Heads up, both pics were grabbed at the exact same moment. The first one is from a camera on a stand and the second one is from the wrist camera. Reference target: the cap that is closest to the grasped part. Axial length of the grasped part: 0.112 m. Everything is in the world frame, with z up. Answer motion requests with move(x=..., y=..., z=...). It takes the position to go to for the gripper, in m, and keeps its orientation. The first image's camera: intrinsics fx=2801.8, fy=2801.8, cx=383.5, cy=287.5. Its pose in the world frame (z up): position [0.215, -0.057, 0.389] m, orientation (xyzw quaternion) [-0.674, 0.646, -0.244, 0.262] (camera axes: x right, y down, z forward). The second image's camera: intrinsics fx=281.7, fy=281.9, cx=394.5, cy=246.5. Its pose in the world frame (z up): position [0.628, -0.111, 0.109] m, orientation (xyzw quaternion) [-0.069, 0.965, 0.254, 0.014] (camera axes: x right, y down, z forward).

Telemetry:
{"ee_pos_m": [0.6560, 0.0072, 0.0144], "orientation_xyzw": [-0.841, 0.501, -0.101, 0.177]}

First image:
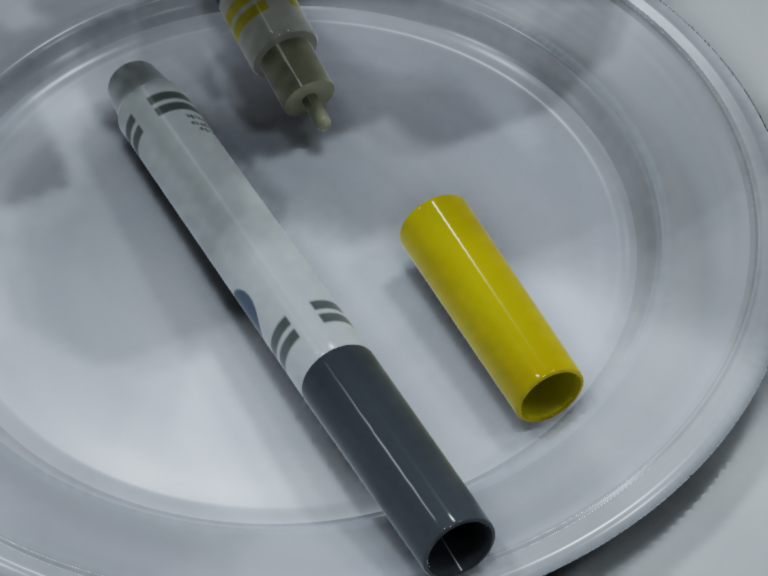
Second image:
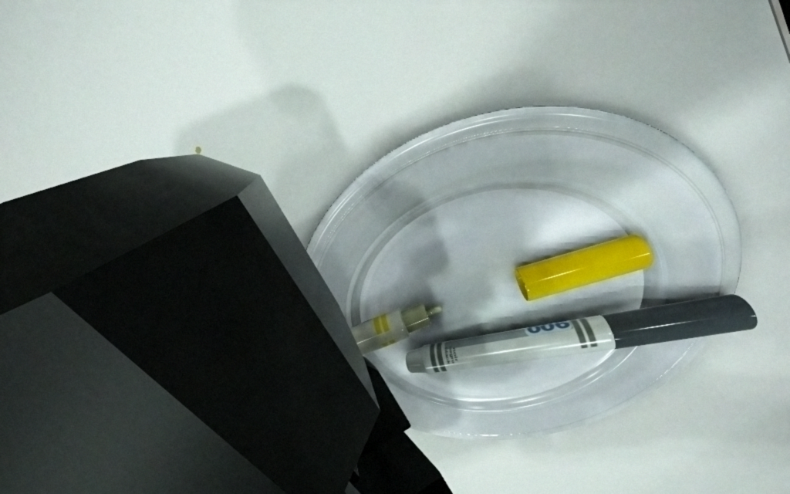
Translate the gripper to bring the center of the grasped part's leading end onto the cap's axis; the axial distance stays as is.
move(x=0.6583, y=0.0026, z=0.0203)
